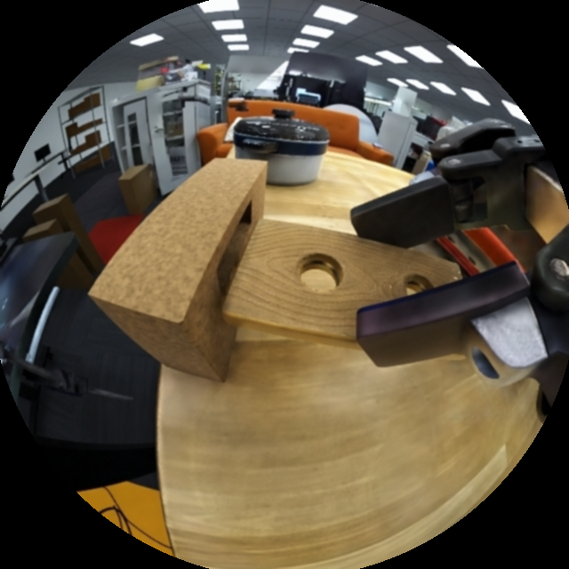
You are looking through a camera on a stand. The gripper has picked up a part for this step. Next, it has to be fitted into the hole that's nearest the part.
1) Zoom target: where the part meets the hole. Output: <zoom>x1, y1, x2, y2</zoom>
<zoom>160, 160, 470, 470</zoom>
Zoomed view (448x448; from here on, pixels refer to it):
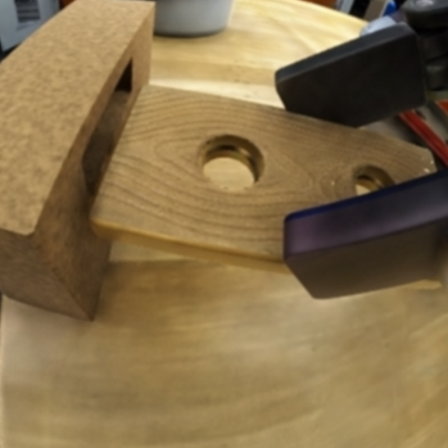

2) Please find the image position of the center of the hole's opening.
(112, 116)

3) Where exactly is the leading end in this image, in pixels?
(118, 151)

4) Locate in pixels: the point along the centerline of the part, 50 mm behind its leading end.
(326, 191)

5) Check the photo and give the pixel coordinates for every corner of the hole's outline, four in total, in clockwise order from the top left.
(132, 54), (131, 91), (89, 200), (80, 159)

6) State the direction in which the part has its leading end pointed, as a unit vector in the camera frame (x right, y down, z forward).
[-0.98, -0.19, 0.10]

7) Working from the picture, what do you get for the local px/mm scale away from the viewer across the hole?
0.9

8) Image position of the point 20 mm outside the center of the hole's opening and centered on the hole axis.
(186, 127)

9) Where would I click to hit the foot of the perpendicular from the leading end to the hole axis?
(130, 118)

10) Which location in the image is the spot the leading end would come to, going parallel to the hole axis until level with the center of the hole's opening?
(98, 148)

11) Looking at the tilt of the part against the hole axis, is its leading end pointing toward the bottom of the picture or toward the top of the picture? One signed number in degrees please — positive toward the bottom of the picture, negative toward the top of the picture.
-1

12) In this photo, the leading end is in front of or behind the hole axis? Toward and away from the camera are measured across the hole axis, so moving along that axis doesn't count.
in front

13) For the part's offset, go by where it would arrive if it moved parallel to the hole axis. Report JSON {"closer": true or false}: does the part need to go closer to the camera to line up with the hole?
{"closer": false}

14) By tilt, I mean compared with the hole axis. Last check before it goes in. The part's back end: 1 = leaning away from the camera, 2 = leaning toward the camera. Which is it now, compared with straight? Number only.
2

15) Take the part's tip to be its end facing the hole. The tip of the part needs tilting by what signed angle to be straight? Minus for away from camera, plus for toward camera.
+7°

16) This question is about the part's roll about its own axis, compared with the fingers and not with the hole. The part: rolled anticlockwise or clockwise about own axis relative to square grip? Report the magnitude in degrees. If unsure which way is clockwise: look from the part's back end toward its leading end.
anticlockwise, 9°

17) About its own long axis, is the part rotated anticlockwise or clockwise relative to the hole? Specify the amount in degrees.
anticlockwise, 9°

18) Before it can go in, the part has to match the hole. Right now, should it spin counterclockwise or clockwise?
clockwise
